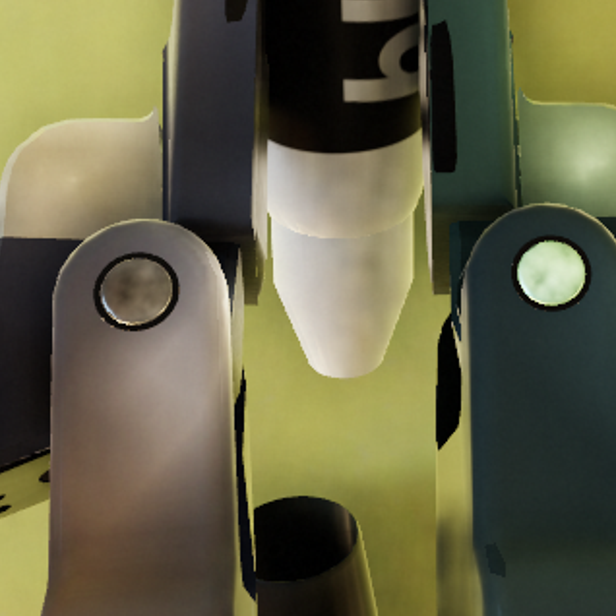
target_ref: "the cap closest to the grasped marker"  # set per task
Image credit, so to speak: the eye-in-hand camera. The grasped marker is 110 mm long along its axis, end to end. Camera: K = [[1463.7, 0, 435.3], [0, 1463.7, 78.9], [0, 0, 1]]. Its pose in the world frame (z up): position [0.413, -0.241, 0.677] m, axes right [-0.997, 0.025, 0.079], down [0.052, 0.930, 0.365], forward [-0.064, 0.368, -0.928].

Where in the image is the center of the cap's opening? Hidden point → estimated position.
(292, 539)

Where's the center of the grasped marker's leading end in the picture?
(345, 355)

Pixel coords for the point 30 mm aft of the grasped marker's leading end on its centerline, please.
(339, 100)

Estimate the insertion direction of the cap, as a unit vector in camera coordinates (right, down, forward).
[0.06, 0.93, 0.36]

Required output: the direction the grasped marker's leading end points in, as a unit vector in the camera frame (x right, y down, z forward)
[-0.01, 0.91, 0.41]

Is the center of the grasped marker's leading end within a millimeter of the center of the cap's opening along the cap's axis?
no

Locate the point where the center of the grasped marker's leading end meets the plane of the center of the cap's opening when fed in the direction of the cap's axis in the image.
(362, 533)

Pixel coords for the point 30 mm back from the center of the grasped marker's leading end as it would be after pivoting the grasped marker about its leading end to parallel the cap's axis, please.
(320, 93)

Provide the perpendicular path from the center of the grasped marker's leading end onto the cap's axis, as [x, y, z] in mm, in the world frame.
[7.9, 0.3, -0.1]

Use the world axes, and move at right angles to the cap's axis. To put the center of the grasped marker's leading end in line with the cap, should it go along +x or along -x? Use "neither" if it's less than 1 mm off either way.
+x

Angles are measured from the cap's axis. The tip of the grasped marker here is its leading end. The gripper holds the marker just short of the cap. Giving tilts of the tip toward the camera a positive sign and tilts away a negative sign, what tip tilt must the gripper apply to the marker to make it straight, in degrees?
+4°

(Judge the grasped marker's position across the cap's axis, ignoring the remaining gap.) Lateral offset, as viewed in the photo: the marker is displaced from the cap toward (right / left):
Right

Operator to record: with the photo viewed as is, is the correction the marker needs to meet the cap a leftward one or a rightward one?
Leftward

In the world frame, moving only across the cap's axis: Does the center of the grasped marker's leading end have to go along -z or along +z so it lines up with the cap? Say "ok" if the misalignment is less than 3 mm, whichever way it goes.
ok

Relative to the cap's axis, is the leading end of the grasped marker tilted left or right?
left

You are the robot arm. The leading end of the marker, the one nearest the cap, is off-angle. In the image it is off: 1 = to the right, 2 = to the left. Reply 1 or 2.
2

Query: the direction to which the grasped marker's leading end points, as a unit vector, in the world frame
[0.03, 1.00, -0.05]

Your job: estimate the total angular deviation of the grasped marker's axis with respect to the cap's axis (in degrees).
5 deg
